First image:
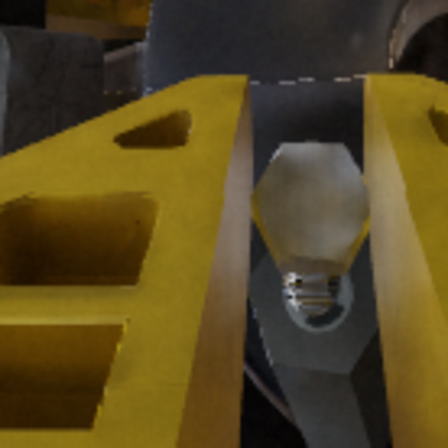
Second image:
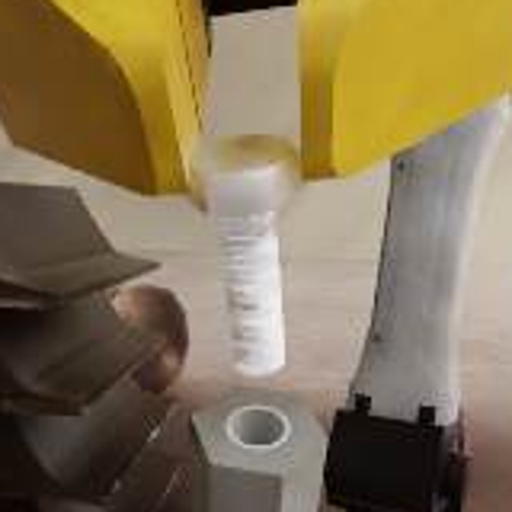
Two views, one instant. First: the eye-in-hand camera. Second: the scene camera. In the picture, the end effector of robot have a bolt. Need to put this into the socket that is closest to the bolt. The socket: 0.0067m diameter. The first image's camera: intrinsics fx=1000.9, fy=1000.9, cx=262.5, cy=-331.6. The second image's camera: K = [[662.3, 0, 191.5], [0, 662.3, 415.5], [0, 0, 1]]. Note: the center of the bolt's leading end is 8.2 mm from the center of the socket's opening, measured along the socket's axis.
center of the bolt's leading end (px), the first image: (311, 285)
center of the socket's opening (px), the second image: (257, 426)
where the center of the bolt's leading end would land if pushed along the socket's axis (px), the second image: (256, 416)
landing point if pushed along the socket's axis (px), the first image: (320, 312)
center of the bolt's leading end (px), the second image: (259, 363)
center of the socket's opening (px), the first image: (318, 292)
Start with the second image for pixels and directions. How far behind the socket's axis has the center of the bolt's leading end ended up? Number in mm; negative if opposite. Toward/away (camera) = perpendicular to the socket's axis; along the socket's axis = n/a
1.9
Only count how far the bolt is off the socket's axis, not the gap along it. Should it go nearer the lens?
Yes
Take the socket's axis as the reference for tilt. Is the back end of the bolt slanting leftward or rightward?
It slants leftward.
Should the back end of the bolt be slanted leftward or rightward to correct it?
It should be slanted rightward.
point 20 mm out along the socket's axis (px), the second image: (265, 282)
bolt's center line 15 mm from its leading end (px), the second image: (248, 243)
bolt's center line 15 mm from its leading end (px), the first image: (312, 234)
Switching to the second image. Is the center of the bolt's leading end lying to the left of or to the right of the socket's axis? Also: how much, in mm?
0.2 mm left
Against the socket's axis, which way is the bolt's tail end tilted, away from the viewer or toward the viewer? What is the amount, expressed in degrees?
1.3 degrees away
